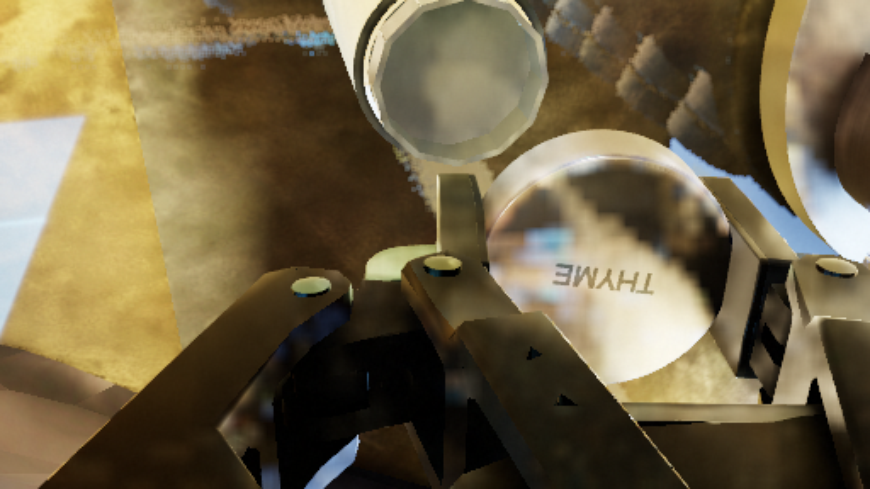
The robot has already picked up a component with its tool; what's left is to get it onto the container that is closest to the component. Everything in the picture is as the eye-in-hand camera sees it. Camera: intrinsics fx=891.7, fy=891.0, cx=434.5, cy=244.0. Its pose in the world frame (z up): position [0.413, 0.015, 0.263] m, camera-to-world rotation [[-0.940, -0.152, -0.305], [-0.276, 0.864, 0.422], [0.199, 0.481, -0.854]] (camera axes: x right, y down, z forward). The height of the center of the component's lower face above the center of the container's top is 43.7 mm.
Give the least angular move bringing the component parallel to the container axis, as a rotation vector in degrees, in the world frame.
[-1, -10, 0]
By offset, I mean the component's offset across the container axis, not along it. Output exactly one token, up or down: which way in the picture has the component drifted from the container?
down
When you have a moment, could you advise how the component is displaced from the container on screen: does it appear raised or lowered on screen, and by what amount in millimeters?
Lowered, 16.2 mm
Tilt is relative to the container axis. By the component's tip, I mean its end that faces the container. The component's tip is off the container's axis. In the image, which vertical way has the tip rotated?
Down
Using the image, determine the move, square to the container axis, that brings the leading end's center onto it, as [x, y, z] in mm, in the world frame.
[17.6, -11.7, 0.0]
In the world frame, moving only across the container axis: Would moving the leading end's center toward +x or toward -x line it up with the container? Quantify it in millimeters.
+x, 17.6 mm
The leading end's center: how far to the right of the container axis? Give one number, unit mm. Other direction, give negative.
+13.6
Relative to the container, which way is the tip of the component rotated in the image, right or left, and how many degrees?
Right, 10 degrees
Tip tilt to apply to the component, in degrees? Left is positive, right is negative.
+10°
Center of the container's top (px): [462, 83]
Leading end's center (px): [590, 245]
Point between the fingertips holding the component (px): [576, 220]
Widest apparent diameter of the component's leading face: 247 px
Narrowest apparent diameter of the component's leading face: 215 px
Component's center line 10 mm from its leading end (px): [601, 271]
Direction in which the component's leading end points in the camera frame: [-0.03, -0.43, 0.90]
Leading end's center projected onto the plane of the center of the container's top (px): [521, 150]
